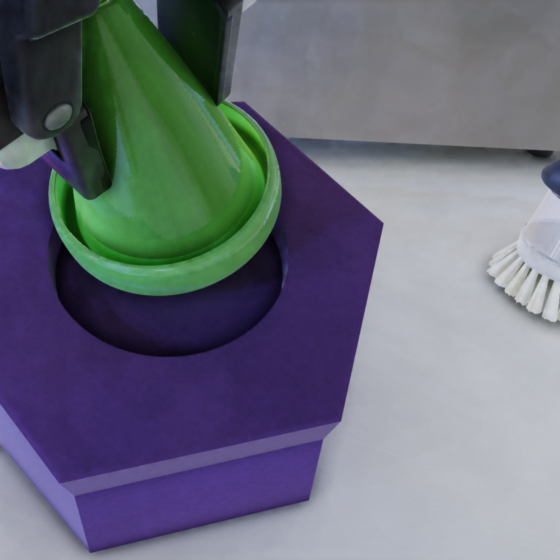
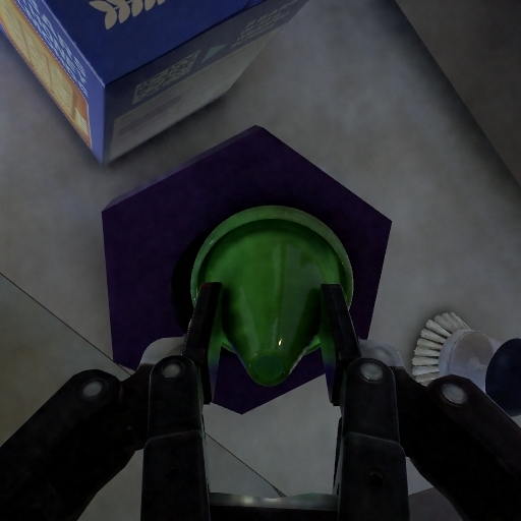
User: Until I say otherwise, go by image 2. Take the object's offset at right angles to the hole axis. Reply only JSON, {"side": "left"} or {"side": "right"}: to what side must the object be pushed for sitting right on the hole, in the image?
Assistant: {"side": "left"}
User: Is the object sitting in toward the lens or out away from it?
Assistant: in
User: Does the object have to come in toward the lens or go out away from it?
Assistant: out
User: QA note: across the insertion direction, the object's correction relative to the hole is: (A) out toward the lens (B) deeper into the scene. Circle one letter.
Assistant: B
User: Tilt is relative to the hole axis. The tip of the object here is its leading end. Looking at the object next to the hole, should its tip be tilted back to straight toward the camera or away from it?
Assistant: Its tip should be tilted back toward the camera.
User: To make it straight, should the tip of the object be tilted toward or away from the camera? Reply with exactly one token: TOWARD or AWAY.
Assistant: TOWARD
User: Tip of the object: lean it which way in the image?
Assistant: Left
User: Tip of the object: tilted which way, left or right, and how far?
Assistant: 9° to the right
